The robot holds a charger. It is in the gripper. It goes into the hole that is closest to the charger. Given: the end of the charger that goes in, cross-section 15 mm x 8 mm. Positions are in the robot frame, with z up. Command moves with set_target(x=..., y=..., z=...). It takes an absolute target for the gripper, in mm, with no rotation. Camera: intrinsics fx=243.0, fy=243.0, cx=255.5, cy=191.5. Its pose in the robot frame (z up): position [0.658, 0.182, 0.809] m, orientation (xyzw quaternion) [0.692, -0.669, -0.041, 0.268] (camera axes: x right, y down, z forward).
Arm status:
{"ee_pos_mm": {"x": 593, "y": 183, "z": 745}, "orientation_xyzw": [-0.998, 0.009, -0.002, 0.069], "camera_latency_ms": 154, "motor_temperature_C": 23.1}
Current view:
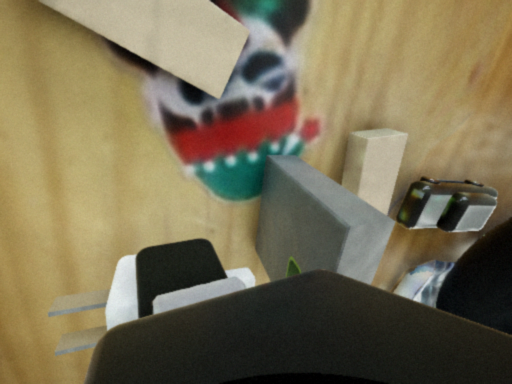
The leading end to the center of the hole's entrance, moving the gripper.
set_target(x=592, y=166, z=743)
